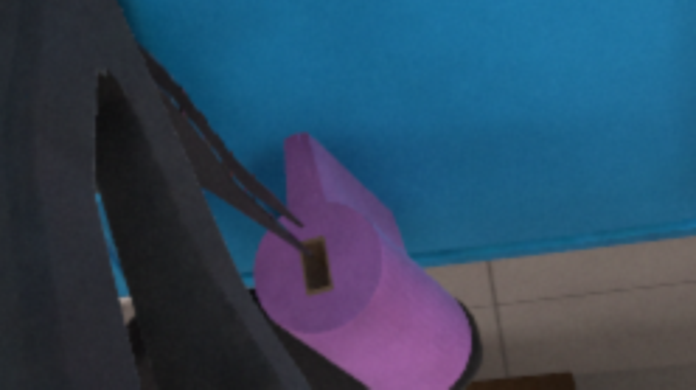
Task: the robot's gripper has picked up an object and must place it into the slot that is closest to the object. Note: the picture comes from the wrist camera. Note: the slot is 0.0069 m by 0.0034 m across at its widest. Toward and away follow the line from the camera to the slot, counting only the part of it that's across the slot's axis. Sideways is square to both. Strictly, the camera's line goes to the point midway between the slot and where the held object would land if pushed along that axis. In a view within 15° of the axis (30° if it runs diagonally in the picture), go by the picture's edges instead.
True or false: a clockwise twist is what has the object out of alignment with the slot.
False
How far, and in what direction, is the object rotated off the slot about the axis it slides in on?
7 degrees counterclockwise
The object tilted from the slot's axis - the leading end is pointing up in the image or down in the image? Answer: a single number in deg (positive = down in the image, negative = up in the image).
0
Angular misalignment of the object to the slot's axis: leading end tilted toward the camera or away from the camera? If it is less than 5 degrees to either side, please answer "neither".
neither
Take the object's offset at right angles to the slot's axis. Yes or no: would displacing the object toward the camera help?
Yes
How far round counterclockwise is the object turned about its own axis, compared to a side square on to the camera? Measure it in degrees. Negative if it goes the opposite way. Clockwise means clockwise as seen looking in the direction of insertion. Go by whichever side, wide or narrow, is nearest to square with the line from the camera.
-32
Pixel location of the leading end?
[307, 241]
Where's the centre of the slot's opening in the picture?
[315, 265]
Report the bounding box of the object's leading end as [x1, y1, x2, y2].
[299, 224, 314, 258]
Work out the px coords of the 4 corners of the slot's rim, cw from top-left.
[301, 246], [322, 240], [330, 285], [308, 291]
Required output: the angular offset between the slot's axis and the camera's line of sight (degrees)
32 degrees
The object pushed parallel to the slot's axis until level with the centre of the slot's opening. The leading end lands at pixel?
[314, 247]
